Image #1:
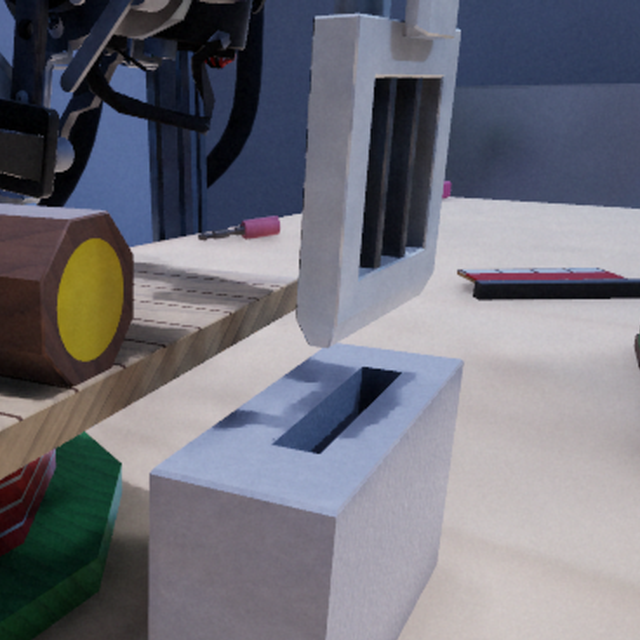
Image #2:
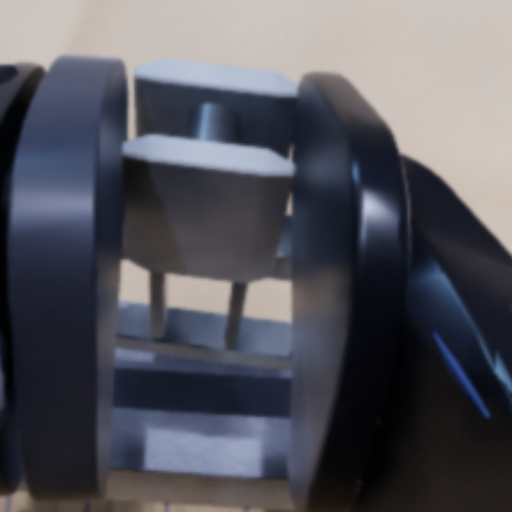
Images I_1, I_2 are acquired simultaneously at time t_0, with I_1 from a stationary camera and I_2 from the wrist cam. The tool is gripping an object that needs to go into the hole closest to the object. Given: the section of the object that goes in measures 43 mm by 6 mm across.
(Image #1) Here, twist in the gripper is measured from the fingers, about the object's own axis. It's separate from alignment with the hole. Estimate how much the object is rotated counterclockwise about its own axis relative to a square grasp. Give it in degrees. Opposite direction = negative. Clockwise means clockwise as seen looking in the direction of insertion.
-5

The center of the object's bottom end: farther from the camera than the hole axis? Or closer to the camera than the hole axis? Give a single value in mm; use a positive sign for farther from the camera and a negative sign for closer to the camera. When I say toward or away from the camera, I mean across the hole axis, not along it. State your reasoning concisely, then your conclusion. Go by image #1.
Image #1: leading end at [369, 318], hole at [344, 404]
Image #2: leading end at [193, 349], hole at [201, 393]
Let g be the gap along the axis, d the offset away from image #1's camera, and s the offset to the right in image #1
s ≈ 2.7 mm
In image #1 it looks 13.7 mm out along the axis: 0.95 g + 0.32 d = 13.7
In image #2 it looks -2.0 mm across the axis (right is positive): -0.95 d - 0.31 s = -2.0
Solving: g = 14.0 mm, d = 1.2 mm
Final answer: 1.2

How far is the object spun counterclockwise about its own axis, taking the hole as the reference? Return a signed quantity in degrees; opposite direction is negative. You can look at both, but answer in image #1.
-4

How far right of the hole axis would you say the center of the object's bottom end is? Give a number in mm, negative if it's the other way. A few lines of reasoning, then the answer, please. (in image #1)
Leading end at [369, 318], hole at [344, 404]
Gap along the axis ≈ 14.1 mm
Pushed straight in, it lands at [361, 403]
Its miss has a component of 17.5 px right
Scale that way ≈ 6.43 px/mm
Offset = 17.5 / 6.43 = 2.7 mm
Final answer: 2.7
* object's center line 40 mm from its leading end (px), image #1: [394, 39]
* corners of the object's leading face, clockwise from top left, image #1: [302, 346], [400, 292], [424, 295], [330, 351]
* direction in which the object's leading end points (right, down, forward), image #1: [0.02, 0.94, 0.35]
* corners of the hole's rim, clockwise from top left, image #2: [73, 364], [331, 380], [331, 420], [69, 403]
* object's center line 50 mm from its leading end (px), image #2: [206, 191]
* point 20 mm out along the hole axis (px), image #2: [206, 350]
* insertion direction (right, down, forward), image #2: [0.00, 0.52, 0.85]
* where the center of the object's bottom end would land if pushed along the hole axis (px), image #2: [190, 379]
